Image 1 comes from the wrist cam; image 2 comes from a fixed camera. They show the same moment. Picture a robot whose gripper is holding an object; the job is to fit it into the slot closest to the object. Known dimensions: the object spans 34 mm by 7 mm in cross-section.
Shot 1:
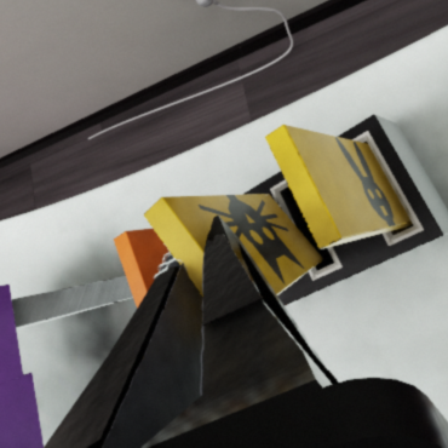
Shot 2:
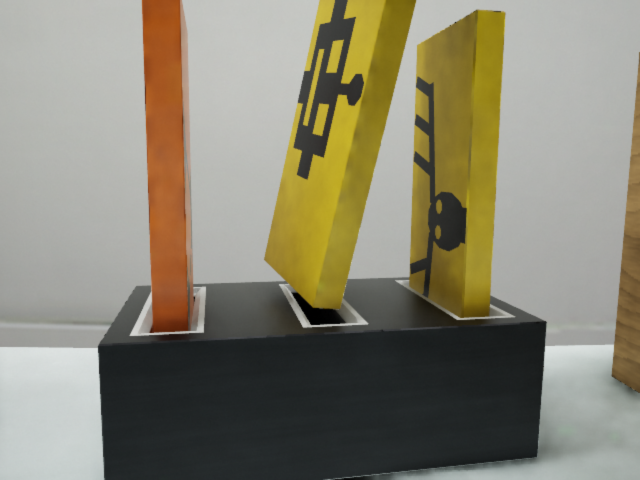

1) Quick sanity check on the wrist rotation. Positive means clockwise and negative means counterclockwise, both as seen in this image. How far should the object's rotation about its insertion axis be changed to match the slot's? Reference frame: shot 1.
13°
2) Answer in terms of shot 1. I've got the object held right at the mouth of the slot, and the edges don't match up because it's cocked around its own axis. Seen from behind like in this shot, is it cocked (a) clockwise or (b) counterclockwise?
b
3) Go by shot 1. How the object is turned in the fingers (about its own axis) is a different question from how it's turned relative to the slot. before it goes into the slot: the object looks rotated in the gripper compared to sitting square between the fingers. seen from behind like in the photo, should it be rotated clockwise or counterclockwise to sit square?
clockwise
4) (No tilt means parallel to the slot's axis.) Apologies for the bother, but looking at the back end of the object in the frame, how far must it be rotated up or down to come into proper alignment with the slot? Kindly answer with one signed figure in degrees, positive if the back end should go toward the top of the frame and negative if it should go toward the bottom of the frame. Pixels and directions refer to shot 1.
+2°
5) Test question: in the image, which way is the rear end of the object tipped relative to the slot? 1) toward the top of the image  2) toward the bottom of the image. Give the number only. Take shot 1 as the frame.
2
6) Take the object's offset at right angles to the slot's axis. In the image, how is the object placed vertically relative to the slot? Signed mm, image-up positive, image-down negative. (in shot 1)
-0.9 mm
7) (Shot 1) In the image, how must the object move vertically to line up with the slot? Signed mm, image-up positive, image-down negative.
+0.9 mm
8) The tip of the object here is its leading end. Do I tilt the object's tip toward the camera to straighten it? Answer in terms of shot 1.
Yes.
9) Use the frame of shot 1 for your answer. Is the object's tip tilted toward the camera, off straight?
No.
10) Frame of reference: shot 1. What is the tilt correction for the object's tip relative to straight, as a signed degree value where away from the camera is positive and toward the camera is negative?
-13°
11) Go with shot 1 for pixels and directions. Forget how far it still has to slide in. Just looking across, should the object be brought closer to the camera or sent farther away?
closer
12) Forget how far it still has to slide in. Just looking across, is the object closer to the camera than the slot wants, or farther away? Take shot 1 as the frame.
farther away
